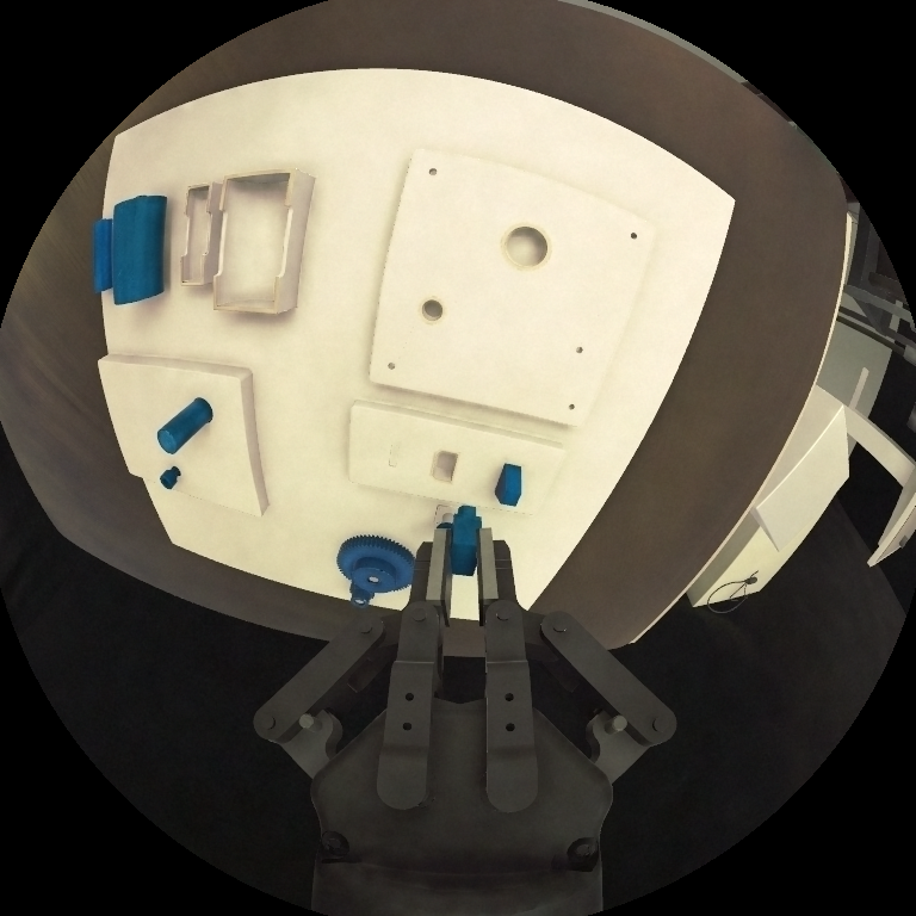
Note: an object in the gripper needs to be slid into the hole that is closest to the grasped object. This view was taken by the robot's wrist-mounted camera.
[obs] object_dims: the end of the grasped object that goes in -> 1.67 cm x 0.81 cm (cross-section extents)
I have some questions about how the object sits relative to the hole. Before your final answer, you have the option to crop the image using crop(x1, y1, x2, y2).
crop(360, 420, 530, 590)
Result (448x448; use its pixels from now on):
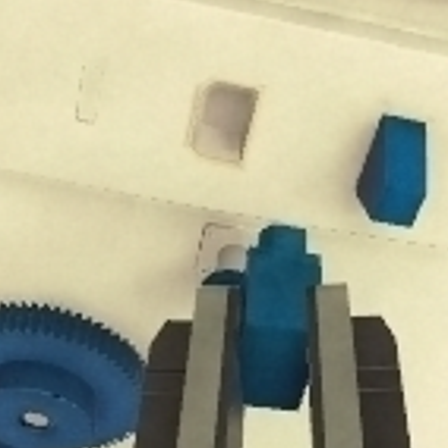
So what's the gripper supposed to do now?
Twist the object 3° clockwise, as seen from its rear end. Shift the object 11.1 mm left and 4.8 mm toward the camera. Then slide it straight in.
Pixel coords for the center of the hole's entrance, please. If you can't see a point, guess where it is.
(222, 124)
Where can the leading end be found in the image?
(275, 258)
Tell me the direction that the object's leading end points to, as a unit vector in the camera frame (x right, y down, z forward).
[0.03, -0.55, 0.84]
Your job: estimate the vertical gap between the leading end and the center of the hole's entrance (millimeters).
34.0 mm
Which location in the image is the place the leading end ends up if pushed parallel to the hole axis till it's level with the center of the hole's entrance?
(275, 144)
